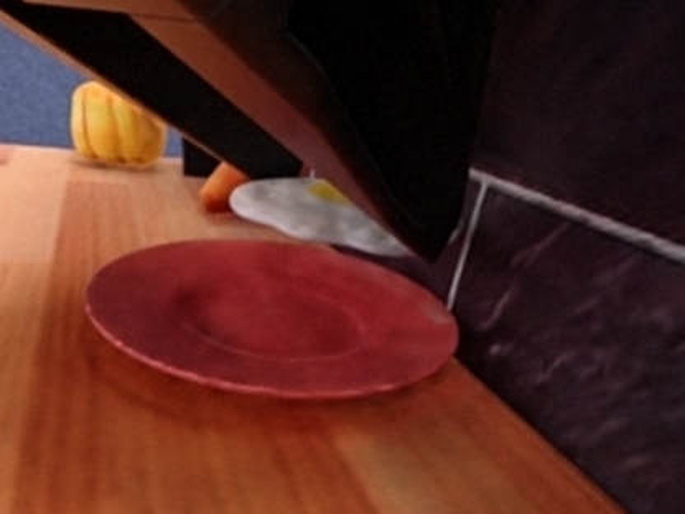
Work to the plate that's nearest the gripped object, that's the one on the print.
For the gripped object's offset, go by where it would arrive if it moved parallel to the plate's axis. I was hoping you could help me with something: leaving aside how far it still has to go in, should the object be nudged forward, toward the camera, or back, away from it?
forward
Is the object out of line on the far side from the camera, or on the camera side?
On the far side from the camera, 10 mm.
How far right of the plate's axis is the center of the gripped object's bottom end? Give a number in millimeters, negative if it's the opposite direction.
15
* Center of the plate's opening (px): (279, 297)
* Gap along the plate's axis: 19 mm
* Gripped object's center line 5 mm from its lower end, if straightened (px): (351, 202)
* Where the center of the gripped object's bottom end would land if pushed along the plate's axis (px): (336, 291)
